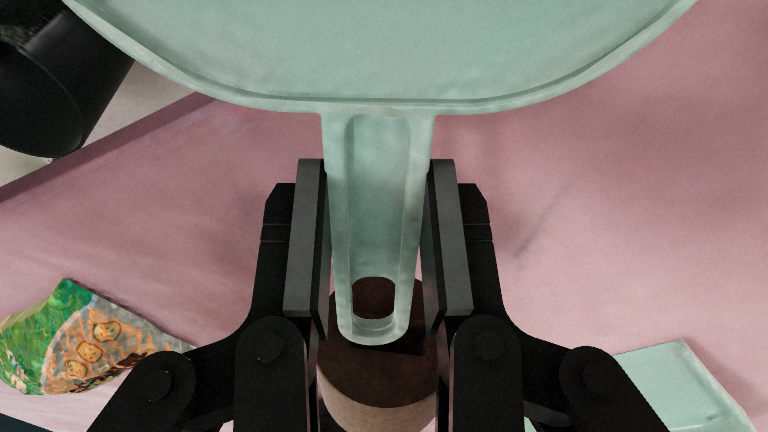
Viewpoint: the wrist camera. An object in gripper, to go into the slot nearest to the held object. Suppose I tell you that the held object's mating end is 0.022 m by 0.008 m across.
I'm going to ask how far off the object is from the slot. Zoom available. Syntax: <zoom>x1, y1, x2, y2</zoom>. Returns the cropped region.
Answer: <zoom>190, 82, 540, 432</zoom>
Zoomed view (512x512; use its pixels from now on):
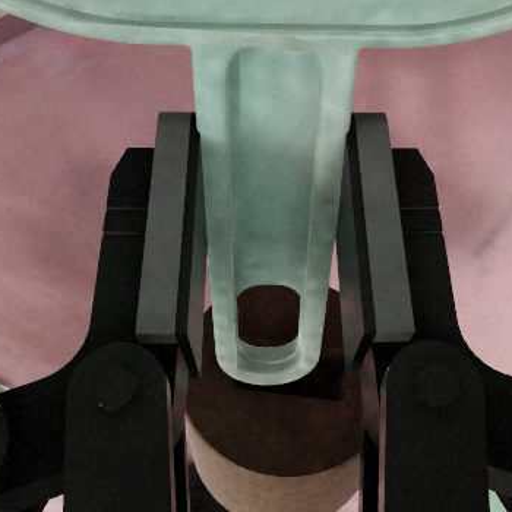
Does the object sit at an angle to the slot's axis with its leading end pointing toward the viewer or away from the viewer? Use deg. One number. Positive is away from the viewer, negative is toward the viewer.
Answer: -11
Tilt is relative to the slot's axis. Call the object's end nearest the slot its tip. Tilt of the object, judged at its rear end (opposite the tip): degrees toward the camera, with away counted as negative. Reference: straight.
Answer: -11°
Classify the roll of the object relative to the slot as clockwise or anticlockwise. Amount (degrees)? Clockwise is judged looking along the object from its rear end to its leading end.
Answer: 8 degrees anticlockwise
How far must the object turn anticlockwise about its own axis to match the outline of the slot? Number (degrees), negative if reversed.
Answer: -8
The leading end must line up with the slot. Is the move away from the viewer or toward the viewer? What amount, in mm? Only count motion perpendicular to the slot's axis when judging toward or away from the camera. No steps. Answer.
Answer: 2.1 mm away
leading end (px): (267, 372)
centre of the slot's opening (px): (286, 367)
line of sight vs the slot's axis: 26 degrees
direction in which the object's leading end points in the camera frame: [-0.03, 0.77, 0.63]
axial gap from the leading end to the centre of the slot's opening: 1.8 mm
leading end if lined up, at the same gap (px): (287, 364)
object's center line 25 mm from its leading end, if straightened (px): (268, 313)
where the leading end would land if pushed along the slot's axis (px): (267, 375)
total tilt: 11 degrees
